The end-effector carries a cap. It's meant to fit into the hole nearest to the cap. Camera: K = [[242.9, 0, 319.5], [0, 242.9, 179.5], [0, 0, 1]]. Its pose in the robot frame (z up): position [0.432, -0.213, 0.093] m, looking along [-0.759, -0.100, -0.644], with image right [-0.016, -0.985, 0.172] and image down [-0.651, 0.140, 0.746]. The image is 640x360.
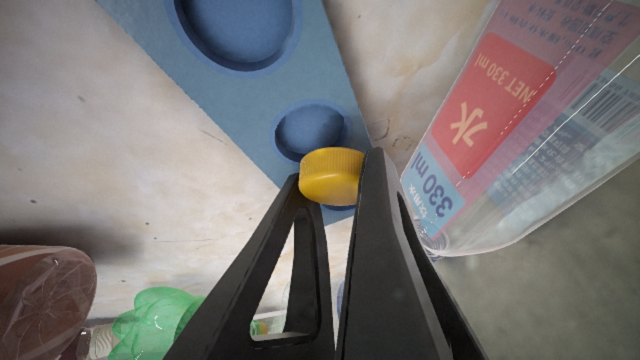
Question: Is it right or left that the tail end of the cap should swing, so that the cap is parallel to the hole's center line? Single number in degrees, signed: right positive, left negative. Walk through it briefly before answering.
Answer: Leading end at [337, 167]
10 mm back along its center line: [336, 190]
If it were straight, that would be at [343, 186]
The difference has a component of 7.6 px left
At about 2.64 px/mm, that's 7.6 / 2.64 = 2.9 mm
Its tail end leans asin(2.9 / 10) = 17° that way, so its leading end points right
Final answer: 17
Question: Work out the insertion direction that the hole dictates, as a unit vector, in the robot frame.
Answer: [0.00, 0.00, -1.00]
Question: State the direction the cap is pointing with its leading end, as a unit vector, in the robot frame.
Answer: [0.25, -0.25, -0.94]
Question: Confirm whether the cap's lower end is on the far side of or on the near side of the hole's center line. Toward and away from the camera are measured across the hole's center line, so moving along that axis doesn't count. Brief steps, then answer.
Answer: Leading end at [337, 167], hole at [311, 137]
Gap along the axis ≈ 15.8 mm
Pushed straight in, it lands at [329, 142]
Its miss has a component of 9.9 px to the far side
Scale that way ≈ 1.76 px/mm
Offset = 9.9 / 1.76 = 5.6 mm
Final answer: Far side
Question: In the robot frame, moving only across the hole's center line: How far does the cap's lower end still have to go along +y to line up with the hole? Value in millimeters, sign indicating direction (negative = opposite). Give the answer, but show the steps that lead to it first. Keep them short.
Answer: Move right ≈ -6.8 mm, along [0.19, -0.98, 0.00]
Move to the far side ≈ -5.6 mm, along [-0.98, -0.19, 0.00]
y: -6.8 × -0.98 + -5.6 × -0.19 = 7.7 mm
Final answer: 7.7
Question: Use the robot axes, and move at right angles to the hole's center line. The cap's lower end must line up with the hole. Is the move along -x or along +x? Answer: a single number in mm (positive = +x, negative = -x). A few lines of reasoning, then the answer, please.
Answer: Move right ≈ -6.8 mm, along [0.19, -0.98, 0.00]
Move to the far side ≈ -5.6 mm, along [-0.98, -0.19, 0.00]
x: -6.8 × 0.19 + -5.6 × -0.98 = 4.2 mm
Final answer: 4.2
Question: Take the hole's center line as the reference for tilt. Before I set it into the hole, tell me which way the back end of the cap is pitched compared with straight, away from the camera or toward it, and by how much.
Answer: Away from the camera by 12°
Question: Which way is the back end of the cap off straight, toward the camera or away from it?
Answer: Away from the camera, by 12°.
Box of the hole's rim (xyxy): [274, 104, 347, 163]
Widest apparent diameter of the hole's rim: 74 px
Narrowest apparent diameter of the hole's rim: 58 px
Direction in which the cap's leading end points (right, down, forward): [0.08, -0.89, 0.44]
